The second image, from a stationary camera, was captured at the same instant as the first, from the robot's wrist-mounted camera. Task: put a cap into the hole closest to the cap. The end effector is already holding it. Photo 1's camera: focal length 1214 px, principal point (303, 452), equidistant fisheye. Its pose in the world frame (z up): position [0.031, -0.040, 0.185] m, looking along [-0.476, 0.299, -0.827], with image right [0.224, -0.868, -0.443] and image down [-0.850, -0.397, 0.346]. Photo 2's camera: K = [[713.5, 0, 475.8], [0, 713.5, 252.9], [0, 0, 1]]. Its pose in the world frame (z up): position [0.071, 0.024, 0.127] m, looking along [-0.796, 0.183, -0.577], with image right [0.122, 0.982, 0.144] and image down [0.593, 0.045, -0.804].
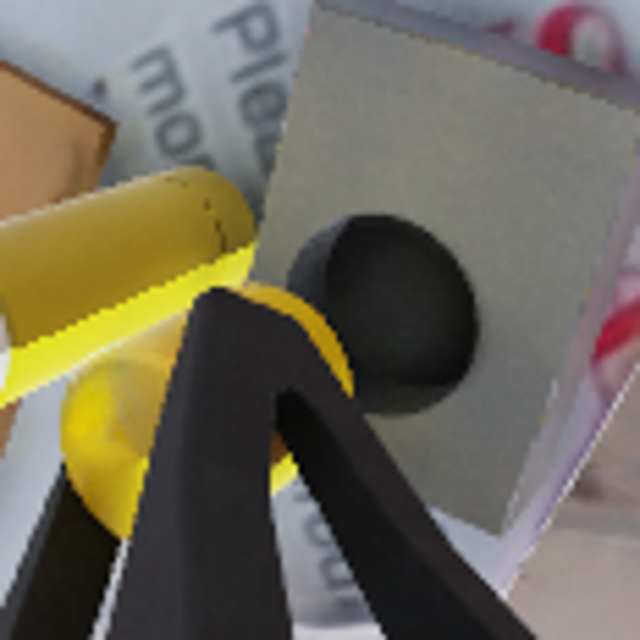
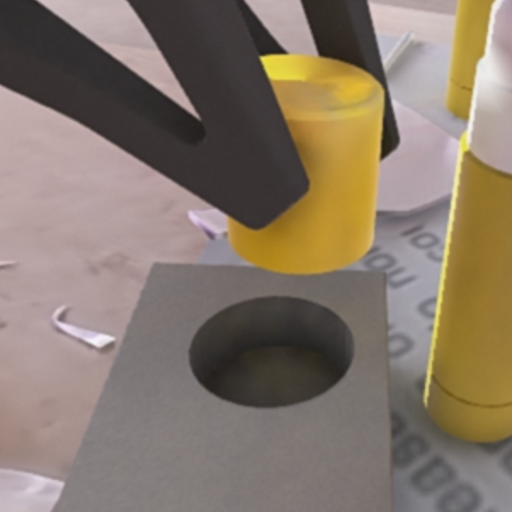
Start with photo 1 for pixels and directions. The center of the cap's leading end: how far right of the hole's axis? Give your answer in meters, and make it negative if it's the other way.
-0.0059

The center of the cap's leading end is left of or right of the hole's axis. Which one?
left

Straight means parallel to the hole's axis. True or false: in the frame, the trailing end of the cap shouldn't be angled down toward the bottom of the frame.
True

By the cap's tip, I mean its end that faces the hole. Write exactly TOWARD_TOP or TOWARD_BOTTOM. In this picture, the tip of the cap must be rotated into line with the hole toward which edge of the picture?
TOWARD_BOTTOM

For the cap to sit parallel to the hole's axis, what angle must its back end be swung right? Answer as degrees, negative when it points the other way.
1

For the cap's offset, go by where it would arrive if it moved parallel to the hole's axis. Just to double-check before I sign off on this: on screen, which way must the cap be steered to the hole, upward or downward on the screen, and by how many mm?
Upward, 2.5 mm

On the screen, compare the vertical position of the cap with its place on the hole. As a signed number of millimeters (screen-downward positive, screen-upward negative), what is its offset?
+2.5 mm

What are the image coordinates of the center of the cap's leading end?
(263, 377)

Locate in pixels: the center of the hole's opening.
(378, 317)

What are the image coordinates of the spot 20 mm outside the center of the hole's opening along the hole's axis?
(320, 354)

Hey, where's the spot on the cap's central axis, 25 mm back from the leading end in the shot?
(161, 445)

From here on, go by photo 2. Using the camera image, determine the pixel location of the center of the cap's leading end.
(302, 232)

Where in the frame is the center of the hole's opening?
(274, 347)

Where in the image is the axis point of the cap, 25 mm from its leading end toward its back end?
(303, 104)

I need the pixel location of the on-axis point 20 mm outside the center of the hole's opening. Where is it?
(272, 266)

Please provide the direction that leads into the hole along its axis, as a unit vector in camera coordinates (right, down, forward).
[-0.14, 0.80, 0.58]

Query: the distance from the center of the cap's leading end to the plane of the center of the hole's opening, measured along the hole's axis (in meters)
0.0251 m

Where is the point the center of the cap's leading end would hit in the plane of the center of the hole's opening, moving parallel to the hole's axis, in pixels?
(301, 334)

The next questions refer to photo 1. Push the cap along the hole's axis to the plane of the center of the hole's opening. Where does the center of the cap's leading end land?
(342, 328)
